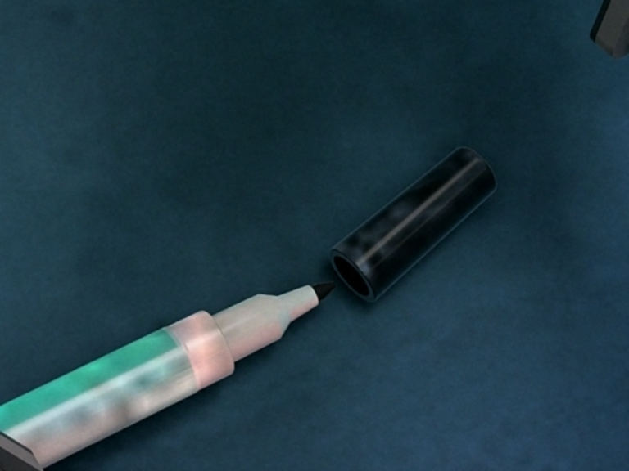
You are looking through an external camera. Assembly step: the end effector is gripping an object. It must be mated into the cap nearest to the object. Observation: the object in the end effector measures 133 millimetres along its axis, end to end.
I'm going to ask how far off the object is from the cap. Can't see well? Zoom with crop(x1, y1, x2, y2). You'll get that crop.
crop(240, 200, 430, 390)
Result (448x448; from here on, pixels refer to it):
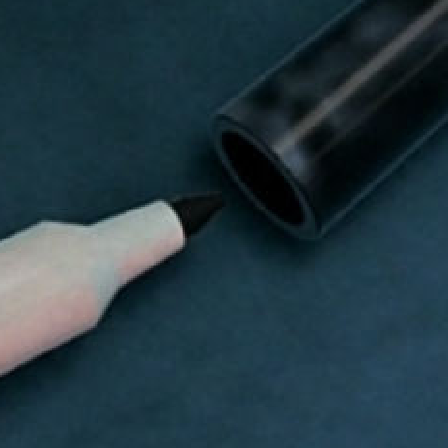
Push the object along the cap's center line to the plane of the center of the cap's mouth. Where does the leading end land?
(260, 166)
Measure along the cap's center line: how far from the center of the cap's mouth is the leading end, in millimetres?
5 mm
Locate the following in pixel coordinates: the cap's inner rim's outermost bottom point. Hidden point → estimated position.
(302, 225)
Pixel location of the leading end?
(221, 199)
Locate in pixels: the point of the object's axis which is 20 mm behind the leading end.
(50, 282)
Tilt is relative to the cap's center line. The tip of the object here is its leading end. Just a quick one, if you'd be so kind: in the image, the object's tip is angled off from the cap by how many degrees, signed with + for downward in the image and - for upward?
+14°
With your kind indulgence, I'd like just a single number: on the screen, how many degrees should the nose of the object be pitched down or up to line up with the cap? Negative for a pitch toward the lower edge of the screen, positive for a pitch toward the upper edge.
+14°
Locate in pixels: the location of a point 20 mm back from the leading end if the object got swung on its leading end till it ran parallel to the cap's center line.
(75, 324)
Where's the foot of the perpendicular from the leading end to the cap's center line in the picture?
(224, 211)
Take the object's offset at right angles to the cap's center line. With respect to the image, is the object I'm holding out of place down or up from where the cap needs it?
up
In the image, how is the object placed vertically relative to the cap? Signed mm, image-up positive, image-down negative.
+1 mm
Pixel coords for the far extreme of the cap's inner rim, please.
(249, 190)
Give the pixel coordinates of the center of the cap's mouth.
(262, 178)
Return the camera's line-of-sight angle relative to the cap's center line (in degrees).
73°
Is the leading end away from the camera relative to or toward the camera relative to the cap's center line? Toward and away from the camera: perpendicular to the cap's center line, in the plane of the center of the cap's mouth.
toward
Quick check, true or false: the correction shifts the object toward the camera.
False
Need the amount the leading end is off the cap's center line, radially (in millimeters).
2 mm
